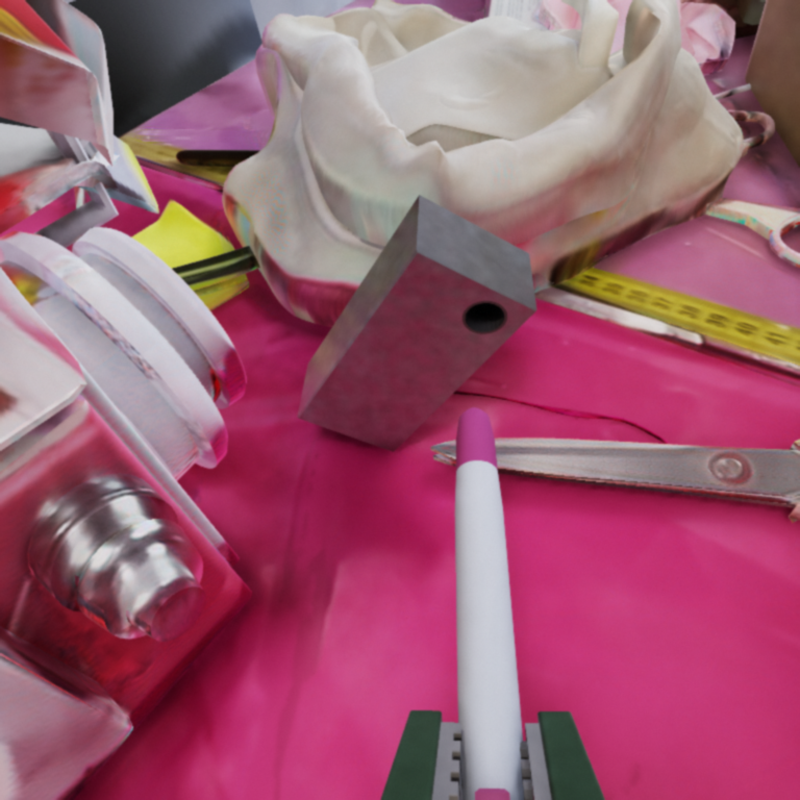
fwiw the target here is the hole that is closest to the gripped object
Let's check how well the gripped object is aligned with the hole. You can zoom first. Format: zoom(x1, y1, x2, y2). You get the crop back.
zoom(290, 210, 670, 590)
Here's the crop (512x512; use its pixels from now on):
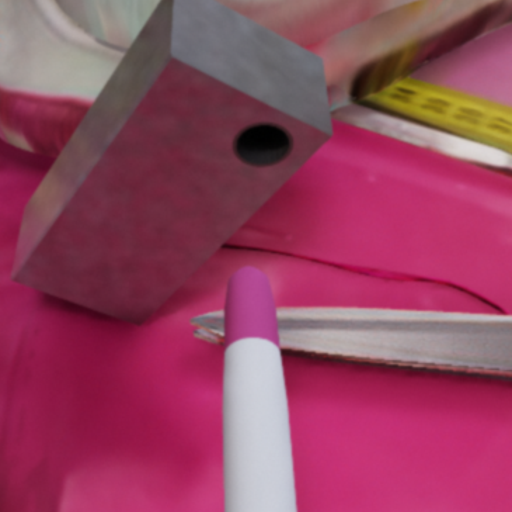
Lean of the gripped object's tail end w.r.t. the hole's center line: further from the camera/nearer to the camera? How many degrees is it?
Nearer, 7°
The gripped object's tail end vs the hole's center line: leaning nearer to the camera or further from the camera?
Nearer
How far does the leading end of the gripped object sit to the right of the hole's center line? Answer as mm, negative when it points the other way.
-4
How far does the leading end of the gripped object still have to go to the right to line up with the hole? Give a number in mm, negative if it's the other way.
4
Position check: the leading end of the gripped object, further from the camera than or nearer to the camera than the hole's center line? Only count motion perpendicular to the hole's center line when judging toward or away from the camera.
Nearer
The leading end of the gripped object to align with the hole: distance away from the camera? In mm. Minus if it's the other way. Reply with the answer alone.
2
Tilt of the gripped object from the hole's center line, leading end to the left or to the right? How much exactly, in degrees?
Left, 1°
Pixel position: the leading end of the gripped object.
[248, 274]
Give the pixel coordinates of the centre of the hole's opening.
[262, 145]
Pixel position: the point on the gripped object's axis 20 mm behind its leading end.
[253, 371]
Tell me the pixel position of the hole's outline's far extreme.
[263, 164]
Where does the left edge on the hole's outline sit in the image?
[236, 146]
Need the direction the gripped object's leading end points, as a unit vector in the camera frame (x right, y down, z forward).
[0.05, -0.70, 0.72]
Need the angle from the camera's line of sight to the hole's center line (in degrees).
43°
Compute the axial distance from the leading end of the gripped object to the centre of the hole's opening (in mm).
33 mm
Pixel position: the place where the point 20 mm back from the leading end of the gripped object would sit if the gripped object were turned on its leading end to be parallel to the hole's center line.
[251, 380]
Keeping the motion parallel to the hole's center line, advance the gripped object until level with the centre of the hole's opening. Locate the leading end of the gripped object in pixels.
[243, 139]
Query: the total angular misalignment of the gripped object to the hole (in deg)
7°
